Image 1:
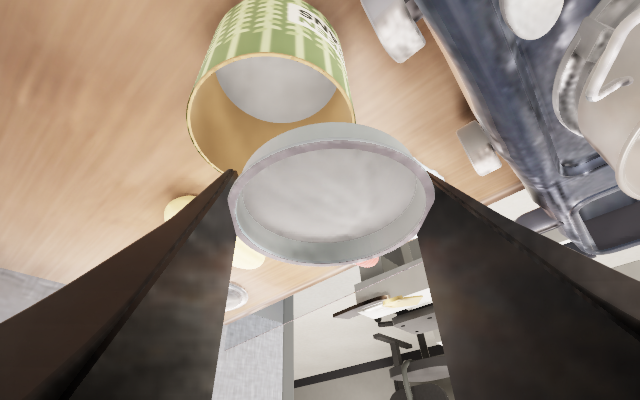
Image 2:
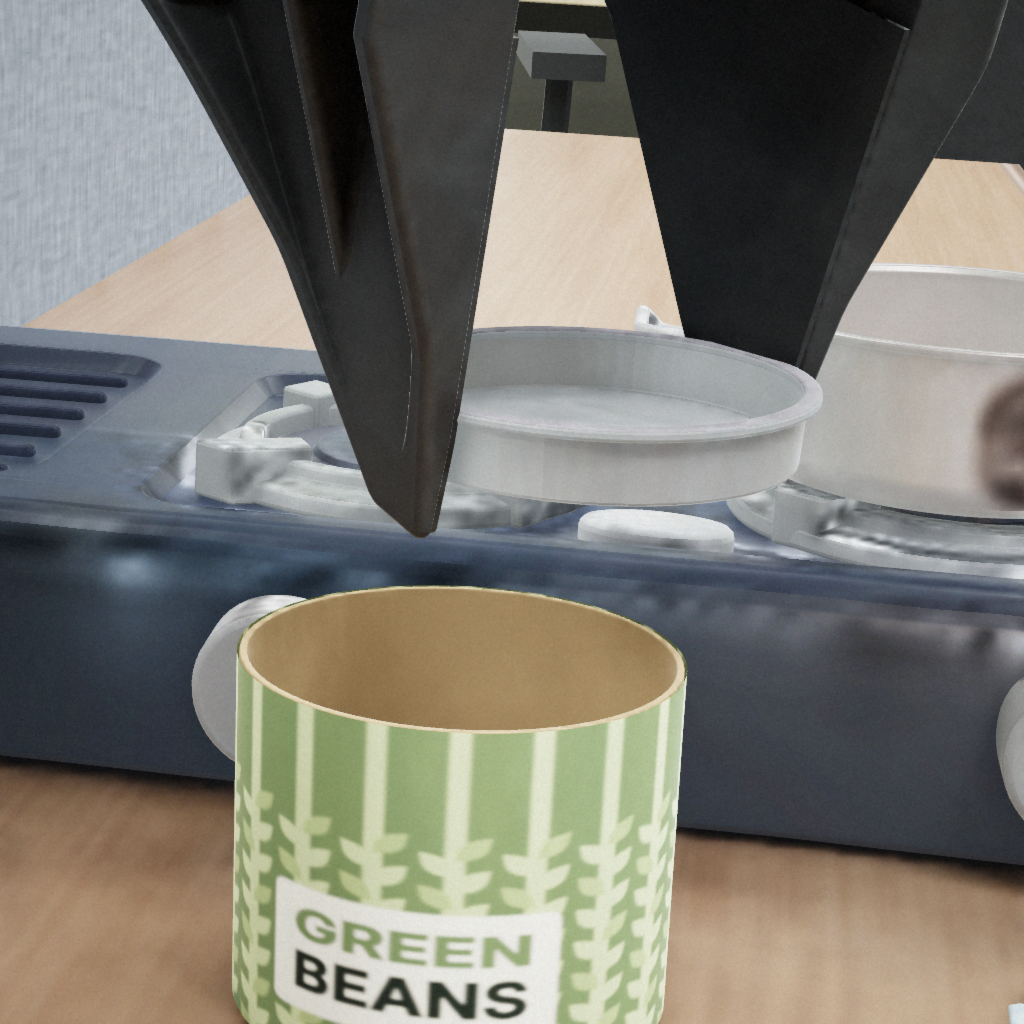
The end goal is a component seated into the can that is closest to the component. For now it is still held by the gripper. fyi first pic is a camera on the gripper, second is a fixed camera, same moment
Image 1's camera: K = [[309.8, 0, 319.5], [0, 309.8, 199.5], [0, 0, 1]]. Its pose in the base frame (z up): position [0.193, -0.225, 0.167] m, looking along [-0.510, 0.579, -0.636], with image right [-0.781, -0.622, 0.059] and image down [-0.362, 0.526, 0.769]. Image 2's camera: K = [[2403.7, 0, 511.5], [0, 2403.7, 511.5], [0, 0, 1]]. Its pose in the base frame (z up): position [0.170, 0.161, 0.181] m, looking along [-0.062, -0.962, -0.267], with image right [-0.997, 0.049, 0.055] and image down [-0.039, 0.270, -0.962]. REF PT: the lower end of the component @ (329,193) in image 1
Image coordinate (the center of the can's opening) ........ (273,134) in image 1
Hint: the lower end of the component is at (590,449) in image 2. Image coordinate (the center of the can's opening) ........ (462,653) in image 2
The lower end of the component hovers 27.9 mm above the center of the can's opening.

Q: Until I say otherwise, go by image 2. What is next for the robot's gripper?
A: Shift the component 16.3 mm left and 10.5 mm toward the camera. Then slide it straight in.
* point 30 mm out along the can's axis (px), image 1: (270,194)
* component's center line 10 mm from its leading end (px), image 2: (595,380)
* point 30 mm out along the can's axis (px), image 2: (473,446)
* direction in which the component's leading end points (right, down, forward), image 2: [-0.05, 0.96, 0.28]
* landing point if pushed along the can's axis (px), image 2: (578,636)
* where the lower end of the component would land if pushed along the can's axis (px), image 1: (323,139)
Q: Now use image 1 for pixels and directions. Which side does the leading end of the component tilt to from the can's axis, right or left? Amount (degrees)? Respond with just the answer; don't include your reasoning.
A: right, 1°
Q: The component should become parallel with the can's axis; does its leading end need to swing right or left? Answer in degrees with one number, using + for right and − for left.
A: -1
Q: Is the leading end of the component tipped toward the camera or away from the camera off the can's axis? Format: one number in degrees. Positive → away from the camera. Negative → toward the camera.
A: -1
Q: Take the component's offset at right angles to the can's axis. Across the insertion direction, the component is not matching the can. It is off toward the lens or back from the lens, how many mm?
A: Back from the lens, 2.7 mm.
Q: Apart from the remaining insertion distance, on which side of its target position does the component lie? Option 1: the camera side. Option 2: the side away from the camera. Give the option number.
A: 2
